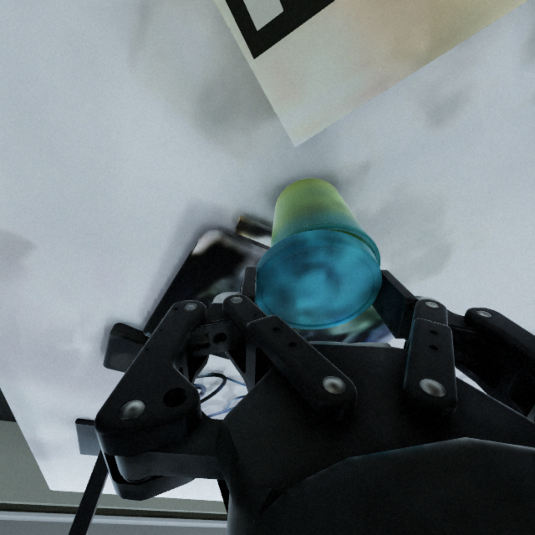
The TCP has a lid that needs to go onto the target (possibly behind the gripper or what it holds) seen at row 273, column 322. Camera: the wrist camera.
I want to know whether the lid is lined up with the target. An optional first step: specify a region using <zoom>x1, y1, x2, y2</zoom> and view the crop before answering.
<zoom>160, 110, 410, 360</zoom>
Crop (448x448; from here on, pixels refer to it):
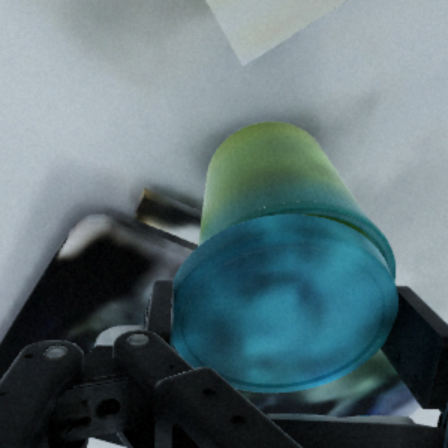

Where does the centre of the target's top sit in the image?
[292, 292]

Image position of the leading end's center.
[277, 304]

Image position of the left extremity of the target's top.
[193, 311]

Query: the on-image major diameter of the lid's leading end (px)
223 px

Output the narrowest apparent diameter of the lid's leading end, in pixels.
156 px

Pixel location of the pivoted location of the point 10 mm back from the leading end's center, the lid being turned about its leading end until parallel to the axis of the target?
[282, 326]

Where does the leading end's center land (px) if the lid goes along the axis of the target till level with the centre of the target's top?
[277, 301]

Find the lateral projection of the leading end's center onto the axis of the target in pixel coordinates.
[292, 295]

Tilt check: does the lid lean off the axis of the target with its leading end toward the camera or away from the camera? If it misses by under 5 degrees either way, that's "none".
none

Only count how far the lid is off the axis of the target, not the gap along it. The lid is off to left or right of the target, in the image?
Left

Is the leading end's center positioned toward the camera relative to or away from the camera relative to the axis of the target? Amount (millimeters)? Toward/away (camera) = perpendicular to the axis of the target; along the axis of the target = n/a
Away, 3.1 mm

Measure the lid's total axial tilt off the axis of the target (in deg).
1 degree
